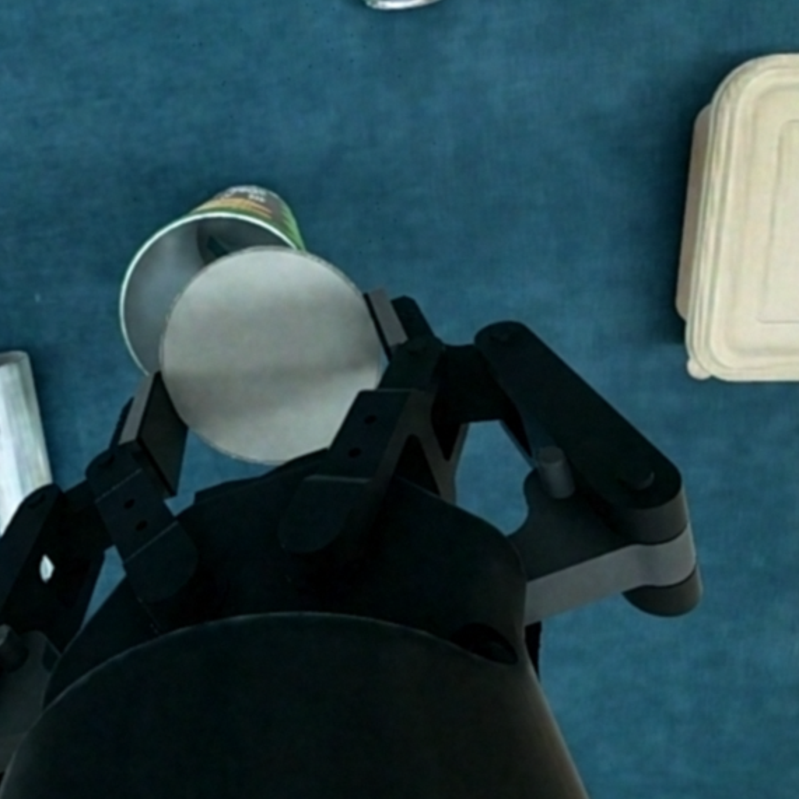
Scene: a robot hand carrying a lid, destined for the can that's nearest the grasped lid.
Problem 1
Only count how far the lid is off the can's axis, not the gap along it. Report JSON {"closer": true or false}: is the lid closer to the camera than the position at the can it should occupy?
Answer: {"closer": false}

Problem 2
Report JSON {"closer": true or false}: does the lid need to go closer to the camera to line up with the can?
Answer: {"closer": true}

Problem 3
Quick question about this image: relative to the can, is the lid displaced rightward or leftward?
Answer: It's displaced rightward.

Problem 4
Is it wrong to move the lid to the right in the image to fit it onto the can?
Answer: Yes

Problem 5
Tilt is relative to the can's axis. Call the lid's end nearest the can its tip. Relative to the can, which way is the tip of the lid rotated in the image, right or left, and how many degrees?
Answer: Right, 5.2 degrees

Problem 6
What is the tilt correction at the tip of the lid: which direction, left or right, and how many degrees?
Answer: Left, 5.2°

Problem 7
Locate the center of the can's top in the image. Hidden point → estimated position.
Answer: (221, 314)

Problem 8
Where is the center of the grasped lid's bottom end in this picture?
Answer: (270, 353)

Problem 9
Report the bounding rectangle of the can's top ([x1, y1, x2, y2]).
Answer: [118, 211, 323, 410]

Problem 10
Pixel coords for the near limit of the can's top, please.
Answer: (235, 211)

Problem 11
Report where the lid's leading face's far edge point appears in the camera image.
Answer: (254, 453)

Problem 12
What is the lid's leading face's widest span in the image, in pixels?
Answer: 216

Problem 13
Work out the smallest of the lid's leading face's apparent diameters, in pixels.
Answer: 208

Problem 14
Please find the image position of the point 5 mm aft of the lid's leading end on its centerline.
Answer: (269, 357)

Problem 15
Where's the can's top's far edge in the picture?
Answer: (207, 409)

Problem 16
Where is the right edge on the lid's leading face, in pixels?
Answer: (378, 372)

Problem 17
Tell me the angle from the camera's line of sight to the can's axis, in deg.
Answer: 15.2

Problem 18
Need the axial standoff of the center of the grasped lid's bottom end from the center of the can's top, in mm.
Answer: 5.9

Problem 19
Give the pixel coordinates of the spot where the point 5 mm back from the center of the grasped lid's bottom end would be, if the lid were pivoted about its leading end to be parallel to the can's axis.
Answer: (270, 358)

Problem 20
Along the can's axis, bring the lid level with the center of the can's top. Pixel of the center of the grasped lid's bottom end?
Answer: (271, 347)
